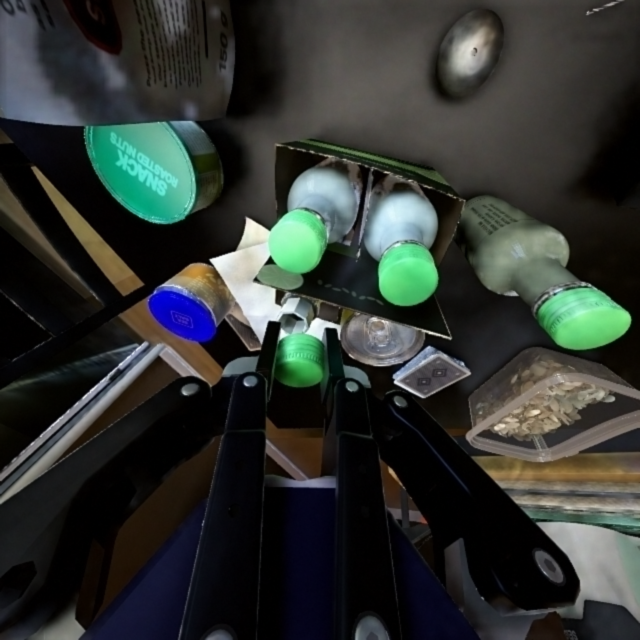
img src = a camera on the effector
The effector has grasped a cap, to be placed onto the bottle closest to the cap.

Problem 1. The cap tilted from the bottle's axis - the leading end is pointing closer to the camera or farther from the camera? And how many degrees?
1° closer
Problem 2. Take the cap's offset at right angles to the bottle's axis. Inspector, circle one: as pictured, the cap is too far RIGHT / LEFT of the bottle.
Right
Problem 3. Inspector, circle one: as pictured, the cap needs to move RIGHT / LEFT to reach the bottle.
Left
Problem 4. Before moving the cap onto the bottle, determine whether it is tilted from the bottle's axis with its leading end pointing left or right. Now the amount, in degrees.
13° left
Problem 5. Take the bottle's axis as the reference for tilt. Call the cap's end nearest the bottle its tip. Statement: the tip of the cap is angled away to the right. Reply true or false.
false
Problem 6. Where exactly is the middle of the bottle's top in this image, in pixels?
(292, 324)
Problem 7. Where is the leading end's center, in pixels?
(301, 347)
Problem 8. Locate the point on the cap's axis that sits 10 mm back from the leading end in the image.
(300, 363)
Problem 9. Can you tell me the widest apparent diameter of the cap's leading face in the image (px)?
48
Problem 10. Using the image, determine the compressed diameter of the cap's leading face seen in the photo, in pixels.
30
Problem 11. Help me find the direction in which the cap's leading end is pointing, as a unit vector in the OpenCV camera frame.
[-0.01, -0.71, 0.71]
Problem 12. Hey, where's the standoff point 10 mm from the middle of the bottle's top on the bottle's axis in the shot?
(287, 335)
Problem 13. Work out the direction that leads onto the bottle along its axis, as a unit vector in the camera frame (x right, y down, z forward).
[0.20, -0.62, 0.76]
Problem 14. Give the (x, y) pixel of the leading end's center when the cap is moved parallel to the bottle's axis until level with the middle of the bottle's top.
(308, 327)
